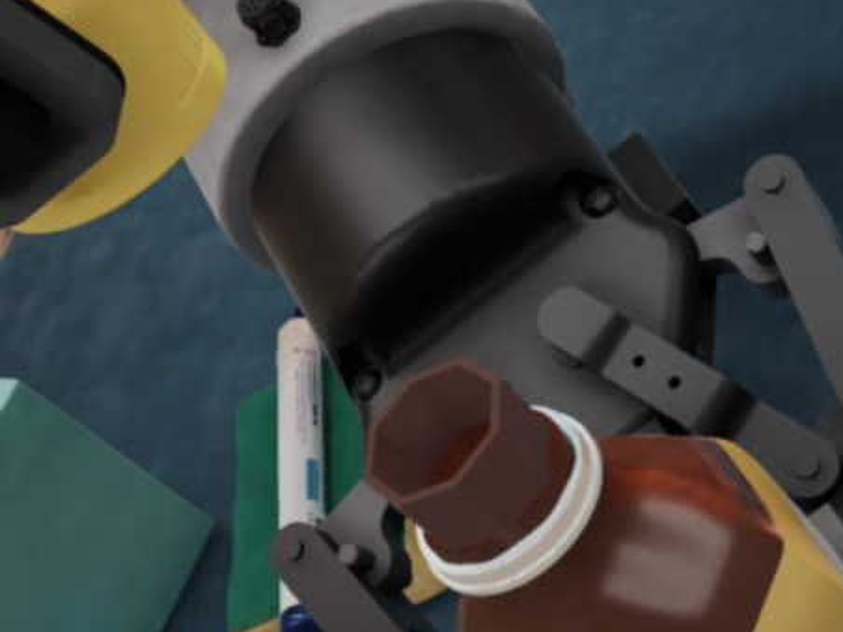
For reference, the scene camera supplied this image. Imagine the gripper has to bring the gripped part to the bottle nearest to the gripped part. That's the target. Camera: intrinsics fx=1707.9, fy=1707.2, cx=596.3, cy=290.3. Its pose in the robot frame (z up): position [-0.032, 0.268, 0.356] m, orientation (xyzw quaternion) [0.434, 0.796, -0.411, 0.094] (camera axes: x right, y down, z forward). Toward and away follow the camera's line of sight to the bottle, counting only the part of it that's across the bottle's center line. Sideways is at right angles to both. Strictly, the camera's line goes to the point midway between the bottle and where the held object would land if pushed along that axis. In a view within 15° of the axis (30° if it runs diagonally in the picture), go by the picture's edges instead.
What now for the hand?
Tilt the gripped part's tail end 5° down in the image and 4° away from the camera, pivoting on its leading end. Shift the gripped part 12.6 mm away from the camera. Then guide it straight on.

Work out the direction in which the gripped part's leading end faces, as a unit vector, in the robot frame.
[0.08, -0.08, -0.99]

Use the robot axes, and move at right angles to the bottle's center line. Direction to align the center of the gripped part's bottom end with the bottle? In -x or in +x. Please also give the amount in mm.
-x, 1.1 mm

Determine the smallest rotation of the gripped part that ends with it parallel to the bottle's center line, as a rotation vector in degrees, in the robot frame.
[5, 5, 0]
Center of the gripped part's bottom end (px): (109, 132)
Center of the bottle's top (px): (430, 429)
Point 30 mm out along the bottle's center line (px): (298, 308)
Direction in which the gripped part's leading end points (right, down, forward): [0.40, 0.61, 0.68]
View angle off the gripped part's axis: 61°
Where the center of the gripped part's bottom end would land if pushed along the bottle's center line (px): (475, 467)
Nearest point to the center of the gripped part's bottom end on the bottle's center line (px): (71, 100)
